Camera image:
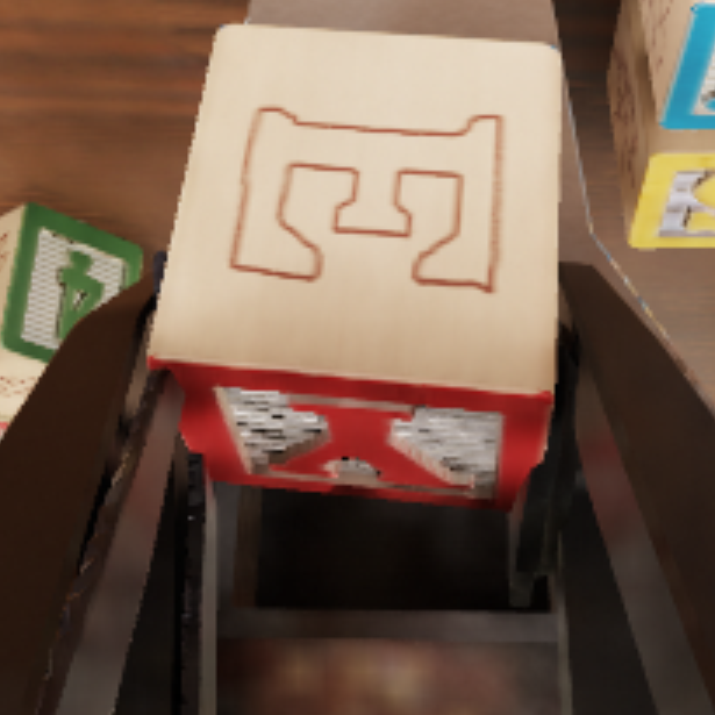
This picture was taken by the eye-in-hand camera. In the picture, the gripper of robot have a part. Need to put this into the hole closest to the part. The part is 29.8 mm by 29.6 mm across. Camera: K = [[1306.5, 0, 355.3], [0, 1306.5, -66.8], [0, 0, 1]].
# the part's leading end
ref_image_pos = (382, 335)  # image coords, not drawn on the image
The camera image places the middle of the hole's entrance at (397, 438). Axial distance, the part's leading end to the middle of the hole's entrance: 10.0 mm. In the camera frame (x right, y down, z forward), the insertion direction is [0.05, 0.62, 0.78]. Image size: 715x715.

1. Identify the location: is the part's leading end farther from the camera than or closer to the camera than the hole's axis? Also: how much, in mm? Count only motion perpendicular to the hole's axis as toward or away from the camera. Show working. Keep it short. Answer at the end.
Leading end at (382, 335), hole at (397, 438)
Gap along the axis ≈ 10.0 mm
Pushed straight in, it lands at (386, 372)
Its miss has a component of 66.0 px farther from the camera
Scale that way ≈ 10.11 px/mm
Offset = 66.0 / 10.11 = 6.5 mm
So: Farther, 6.5 mm
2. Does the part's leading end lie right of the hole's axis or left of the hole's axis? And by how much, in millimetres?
Left, 0.6 mm
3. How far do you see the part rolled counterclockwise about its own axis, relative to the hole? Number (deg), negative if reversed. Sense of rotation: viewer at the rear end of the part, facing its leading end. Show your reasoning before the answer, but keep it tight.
Across its leading end, its midline runs from (230, 322) to (538, 349)
Matched to the hole, that would run from (228, 335) to (538, 335)
So it's rolled about 5° clockwise
So: -5
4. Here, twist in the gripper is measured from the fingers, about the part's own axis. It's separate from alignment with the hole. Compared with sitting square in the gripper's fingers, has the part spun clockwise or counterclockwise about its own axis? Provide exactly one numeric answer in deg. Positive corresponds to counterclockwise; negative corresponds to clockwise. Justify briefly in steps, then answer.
Across its leading end, its midline runs from (230, 322) to (538, 349)
Square in the fingers, that would run from (228, 336) to (538, 334)
So it's rolled about 5° clockwise
So: -5
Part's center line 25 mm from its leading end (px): (369, 216)
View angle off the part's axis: 22°
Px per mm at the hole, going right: 10.2
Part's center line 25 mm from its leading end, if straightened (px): (371, 218)
